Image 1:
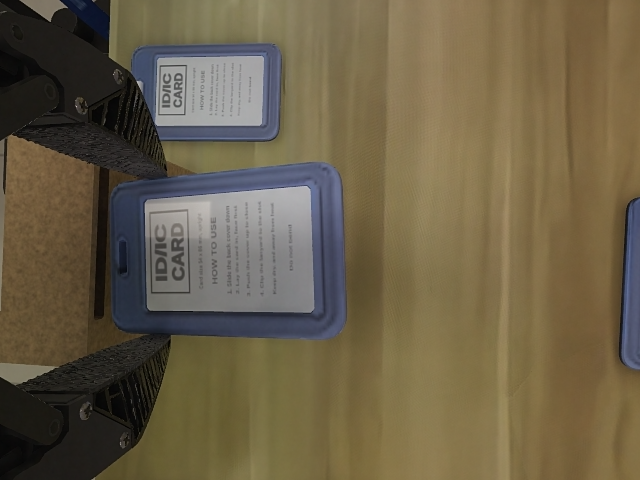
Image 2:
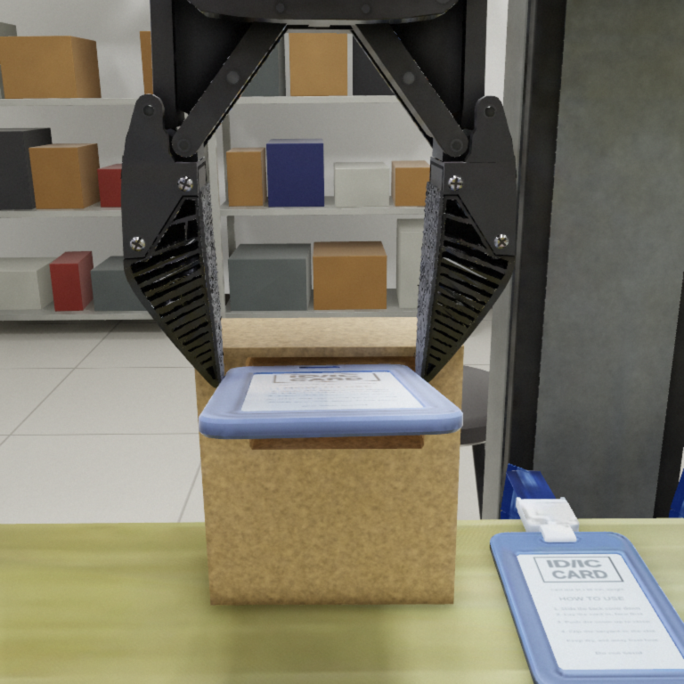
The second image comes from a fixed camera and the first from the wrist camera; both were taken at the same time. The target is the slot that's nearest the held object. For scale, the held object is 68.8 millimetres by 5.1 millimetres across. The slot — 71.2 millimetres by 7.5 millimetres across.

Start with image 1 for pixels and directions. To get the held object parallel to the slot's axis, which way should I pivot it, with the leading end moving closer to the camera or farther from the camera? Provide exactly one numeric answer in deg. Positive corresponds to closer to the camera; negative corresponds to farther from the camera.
12
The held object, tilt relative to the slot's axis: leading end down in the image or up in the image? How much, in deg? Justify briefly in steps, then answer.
Leading end at (113, 257)
50 mm back along its center line: (206, 254)
If it were straight, that would be at (217, 261)
The difference has a component of 7.3 px up in the image
At about 2.29 px/mm, that's 7.3 / 2.29 = 3.2 mm
Its tail end leans asin(3.2 / 50) = 4° that way, so its leading end points down in the image
=> down, 4°
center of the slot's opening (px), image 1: (101, 242)
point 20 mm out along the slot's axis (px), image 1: (142, 244)
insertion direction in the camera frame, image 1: [-0.99, -0.03, 0.11]
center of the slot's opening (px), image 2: (335, 365)
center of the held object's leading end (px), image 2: (318, 371)
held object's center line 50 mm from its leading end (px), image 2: (323, 390)
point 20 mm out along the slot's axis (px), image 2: (335, 383)
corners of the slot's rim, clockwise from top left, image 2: (245, 357), (426, 356), (425, 374), (246, 375)
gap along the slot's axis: 5.8 mm
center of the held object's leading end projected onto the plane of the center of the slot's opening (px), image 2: (318, 366)
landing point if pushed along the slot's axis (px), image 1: (101, 257)
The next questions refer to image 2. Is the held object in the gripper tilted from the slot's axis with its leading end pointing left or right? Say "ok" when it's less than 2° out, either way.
left
